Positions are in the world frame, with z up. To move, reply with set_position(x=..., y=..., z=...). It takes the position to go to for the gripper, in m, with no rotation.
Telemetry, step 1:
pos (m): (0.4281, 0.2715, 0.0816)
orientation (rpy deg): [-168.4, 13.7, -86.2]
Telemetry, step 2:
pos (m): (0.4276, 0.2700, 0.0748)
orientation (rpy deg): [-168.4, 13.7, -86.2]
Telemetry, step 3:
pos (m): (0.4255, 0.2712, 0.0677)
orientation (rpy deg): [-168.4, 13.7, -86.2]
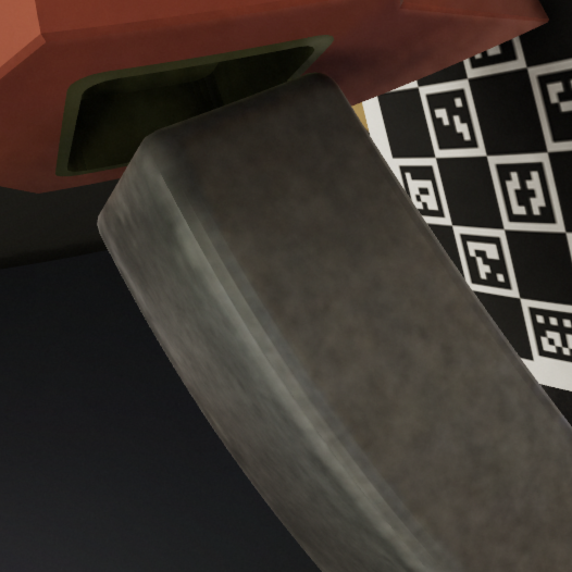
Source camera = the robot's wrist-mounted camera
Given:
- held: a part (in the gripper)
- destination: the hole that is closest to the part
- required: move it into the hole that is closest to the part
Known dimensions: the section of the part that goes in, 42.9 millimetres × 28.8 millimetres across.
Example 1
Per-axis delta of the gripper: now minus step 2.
(-0.0021, 0.0012, -0.0071)
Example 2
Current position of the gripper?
(0.4255, 0.2712, 0.0677)
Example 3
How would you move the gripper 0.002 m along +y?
set_position(x=0.4255, y=0.2732, z=0.0677)
